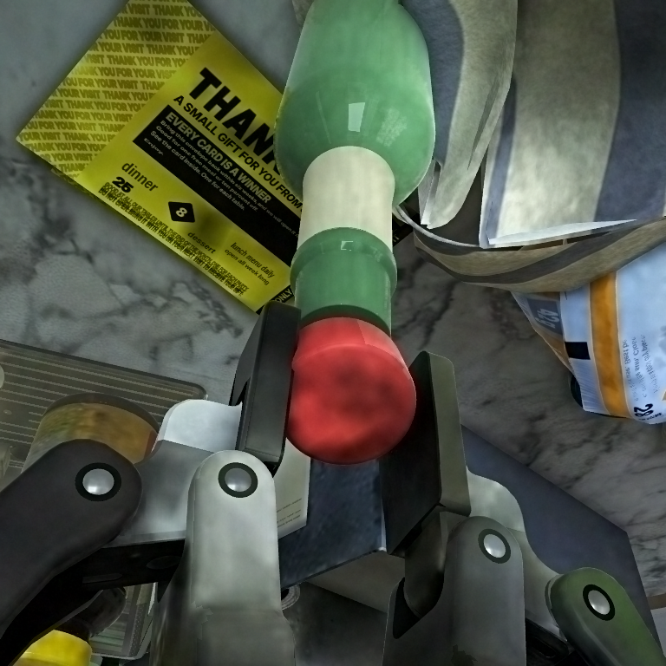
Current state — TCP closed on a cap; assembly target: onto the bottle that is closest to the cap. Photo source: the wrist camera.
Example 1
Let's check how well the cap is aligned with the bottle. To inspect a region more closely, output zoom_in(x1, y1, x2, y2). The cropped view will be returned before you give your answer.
zoom_in(220, 230, 460, 470)
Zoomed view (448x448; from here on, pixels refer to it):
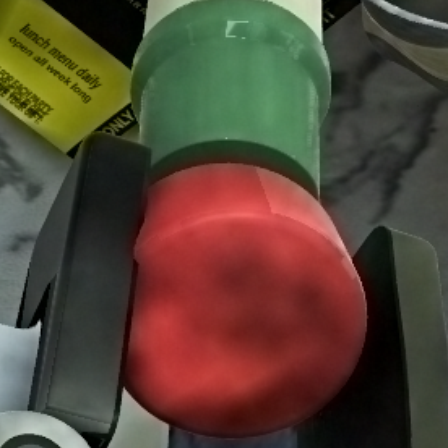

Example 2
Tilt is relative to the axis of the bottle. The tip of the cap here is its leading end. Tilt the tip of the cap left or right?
Right

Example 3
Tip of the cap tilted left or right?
Left

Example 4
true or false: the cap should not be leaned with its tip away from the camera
true

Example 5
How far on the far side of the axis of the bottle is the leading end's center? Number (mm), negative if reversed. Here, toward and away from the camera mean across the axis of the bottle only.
0
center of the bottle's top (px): [227, 206]
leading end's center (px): [223, 274]
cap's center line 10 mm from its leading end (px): [234, 318]
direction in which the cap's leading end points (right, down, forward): [-0.09, -0.37, 0.92]
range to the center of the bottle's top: 14.1 cm
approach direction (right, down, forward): [0.02, -0.72, 0.69]
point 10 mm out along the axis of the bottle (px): [226, 274]
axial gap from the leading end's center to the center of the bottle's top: 10 mm
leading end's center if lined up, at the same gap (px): [226, 276]
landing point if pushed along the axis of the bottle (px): [224, 204]
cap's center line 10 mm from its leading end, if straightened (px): [222, 350]
